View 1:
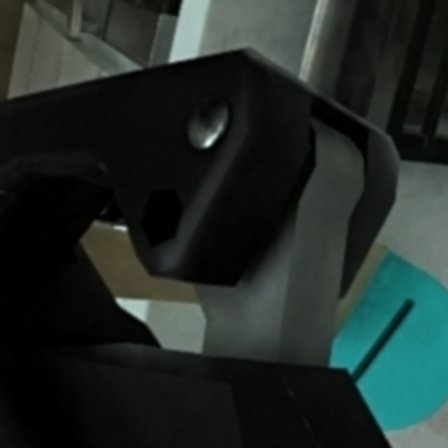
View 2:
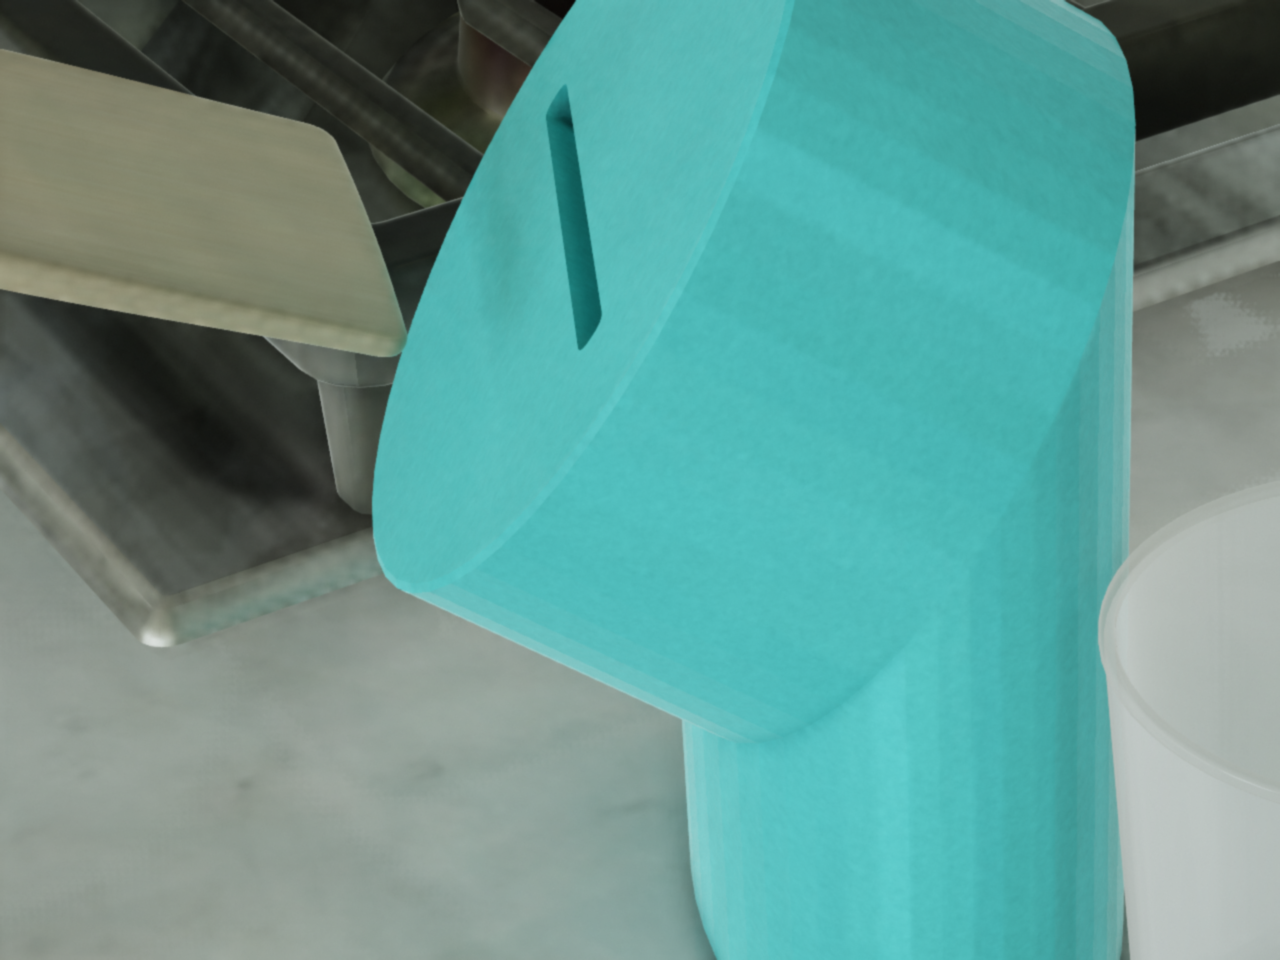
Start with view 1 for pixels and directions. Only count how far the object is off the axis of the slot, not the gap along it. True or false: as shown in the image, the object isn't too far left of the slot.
False
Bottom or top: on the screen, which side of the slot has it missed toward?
top
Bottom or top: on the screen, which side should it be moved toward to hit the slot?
bottom
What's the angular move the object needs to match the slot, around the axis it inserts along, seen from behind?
3.8 degrees clockwise
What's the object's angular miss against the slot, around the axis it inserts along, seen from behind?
3.8 degrees counterclockwise
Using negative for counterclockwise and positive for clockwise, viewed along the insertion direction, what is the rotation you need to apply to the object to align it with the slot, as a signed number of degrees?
+3.8°
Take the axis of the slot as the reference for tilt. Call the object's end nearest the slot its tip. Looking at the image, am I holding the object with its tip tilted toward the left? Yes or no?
No
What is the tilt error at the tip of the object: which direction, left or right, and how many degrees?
Right, 14.7°
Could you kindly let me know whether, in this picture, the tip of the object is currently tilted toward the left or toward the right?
The tip is tilted toward the right.
